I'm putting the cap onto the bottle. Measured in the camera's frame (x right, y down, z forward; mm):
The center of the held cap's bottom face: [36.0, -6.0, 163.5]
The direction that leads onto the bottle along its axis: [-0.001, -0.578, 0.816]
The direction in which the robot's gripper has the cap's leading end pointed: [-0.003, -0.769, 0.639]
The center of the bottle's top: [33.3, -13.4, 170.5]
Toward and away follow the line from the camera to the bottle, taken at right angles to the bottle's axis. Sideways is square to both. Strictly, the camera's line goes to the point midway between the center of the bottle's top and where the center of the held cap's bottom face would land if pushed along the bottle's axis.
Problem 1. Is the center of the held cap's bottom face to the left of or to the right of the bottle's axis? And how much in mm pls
2 mm right
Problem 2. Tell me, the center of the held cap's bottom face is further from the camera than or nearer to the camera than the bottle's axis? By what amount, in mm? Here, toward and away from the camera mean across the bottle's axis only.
3 mm further
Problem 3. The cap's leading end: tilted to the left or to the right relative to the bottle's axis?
right
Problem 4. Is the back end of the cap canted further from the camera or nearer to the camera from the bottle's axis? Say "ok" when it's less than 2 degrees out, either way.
further
